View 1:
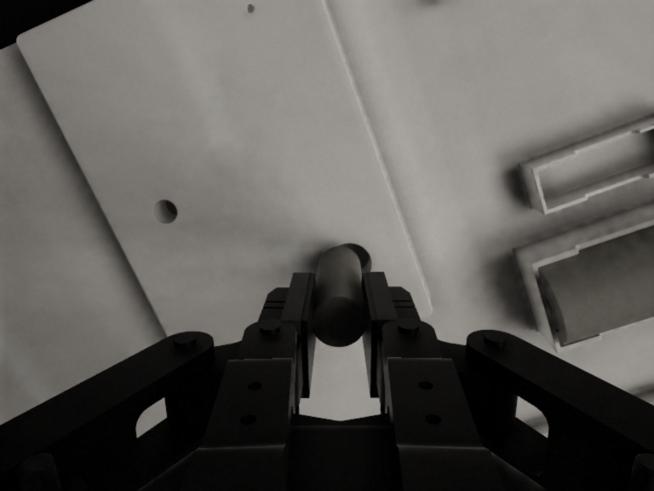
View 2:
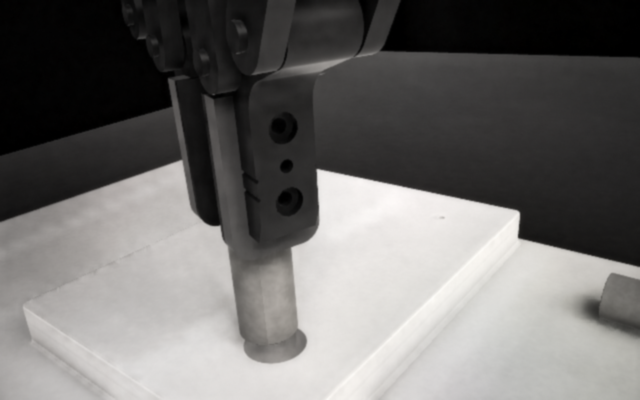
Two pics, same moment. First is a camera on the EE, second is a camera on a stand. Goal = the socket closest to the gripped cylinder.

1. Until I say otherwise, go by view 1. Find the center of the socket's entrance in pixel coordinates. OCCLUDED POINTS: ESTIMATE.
(349, 264)
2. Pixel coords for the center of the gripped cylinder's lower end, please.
(339, 265)
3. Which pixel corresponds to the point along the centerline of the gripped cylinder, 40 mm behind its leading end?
(338, 309)
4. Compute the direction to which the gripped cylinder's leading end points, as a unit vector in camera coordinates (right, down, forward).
[0.03, -0.29, 0.96]
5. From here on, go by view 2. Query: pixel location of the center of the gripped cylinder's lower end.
(269, 327)
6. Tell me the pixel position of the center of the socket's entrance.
(275, 342)
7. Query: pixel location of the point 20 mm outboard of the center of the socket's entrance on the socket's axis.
(268, 277)
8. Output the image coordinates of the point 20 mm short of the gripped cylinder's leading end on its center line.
(261, 263)
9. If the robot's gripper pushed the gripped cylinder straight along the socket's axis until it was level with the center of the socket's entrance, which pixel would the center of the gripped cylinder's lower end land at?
(269, 335)
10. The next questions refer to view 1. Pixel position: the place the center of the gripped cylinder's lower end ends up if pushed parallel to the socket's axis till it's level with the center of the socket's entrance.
(339, 263)
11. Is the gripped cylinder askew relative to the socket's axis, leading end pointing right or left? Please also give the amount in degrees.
left, 1 deg
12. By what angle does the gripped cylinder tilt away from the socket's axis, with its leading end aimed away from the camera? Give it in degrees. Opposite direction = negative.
-1
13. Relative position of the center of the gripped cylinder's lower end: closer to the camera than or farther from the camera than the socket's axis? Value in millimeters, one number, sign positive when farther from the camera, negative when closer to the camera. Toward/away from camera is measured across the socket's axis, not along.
0
